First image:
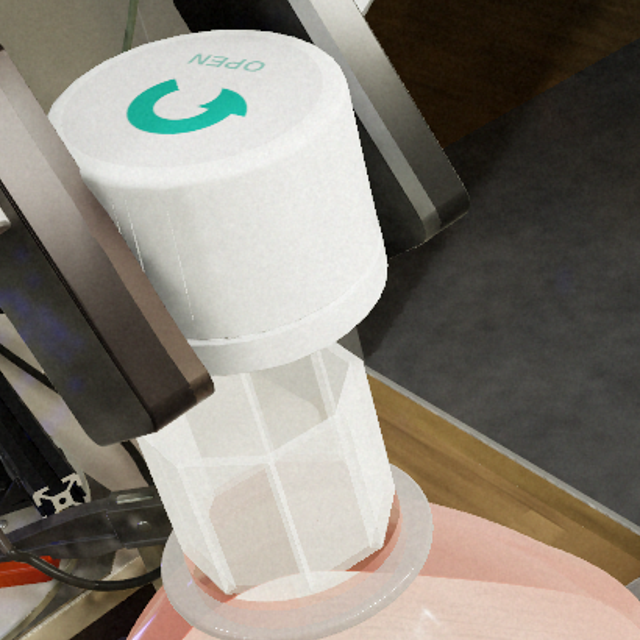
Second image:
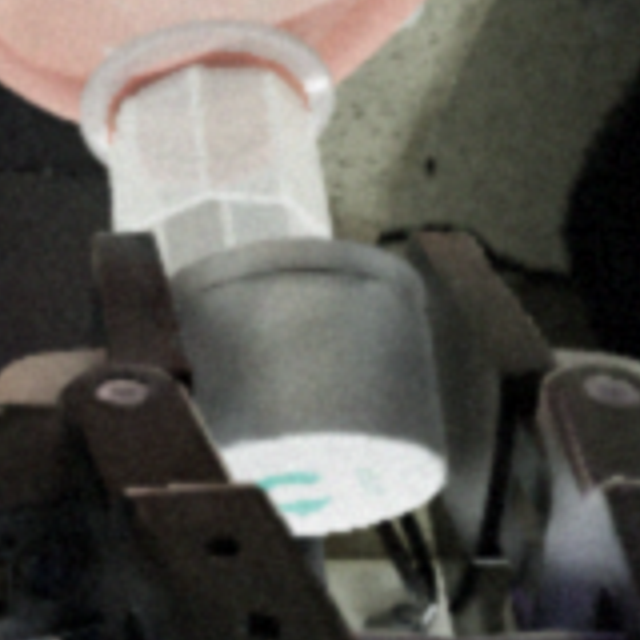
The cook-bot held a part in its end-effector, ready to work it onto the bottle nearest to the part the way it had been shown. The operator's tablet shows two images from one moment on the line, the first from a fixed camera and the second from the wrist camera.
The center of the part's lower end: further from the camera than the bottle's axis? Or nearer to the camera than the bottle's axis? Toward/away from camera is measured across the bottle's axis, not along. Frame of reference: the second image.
nearer

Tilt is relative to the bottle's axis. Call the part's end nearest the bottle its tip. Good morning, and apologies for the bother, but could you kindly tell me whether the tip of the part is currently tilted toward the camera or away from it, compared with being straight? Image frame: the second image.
Toward

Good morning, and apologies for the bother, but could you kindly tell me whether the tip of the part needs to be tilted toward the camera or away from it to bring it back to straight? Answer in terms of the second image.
Away

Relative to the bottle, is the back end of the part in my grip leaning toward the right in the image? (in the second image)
No

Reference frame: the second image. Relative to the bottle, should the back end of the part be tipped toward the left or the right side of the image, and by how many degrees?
Toward the right side, 1.8 degrees

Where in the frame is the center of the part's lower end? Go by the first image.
(245, 286)

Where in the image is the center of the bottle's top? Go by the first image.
(247, 393)

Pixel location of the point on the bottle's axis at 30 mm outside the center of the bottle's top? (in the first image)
(169, 149)

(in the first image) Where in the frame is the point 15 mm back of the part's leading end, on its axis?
(212, 168)

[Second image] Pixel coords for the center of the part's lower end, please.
(285, 303)

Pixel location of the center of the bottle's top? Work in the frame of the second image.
(222, 254)

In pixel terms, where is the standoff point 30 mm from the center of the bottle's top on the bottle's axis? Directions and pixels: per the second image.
(251, 478)

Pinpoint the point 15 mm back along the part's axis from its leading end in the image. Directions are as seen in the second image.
(299, 422)

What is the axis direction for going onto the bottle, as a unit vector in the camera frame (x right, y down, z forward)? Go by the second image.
[-0.02, -0.83, 0.56]

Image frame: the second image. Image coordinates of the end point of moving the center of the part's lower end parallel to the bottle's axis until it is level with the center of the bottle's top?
(275, 236)

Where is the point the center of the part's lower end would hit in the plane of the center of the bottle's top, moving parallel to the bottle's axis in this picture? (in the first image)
(266, 356)
